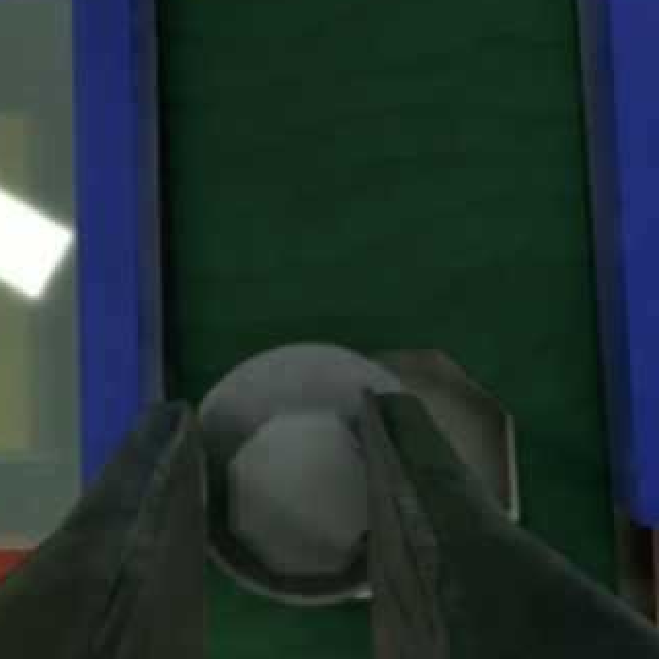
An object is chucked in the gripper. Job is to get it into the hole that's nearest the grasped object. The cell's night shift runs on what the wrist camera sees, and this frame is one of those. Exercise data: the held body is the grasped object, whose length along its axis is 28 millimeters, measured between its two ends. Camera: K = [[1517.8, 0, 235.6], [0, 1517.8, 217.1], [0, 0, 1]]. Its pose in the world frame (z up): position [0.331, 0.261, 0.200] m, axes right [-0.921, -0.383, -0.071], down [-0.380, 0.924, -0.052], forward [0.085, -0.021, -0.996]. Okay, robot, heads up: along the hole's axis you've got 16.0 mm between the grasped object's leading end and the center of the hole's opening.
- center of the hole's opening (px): [393, 474]
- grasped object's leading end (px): [310, 461]
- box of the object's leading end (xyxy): [191, 342, 431, 582]
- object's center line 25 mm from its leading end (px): [305, 491]
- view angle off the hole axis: 7°
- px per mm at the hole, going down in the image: 8.5
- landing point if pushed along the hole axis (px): [313, 447]
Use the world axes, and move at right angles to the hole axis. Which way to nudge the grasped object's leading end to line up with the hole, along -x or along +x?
-x
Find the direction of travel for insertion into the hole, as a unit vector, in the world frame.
[0.00, 0.00, -1.00]
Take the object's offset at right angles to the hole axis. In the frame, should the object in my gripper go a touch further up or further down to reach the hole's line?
down
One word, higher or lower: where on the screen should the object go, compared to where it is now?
lower
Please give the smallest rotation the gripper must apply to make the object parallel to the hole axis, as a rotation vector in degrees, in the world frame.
[0, 0, 0]
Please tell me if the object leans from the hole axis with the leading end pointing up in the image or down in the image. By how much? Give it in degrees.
0°
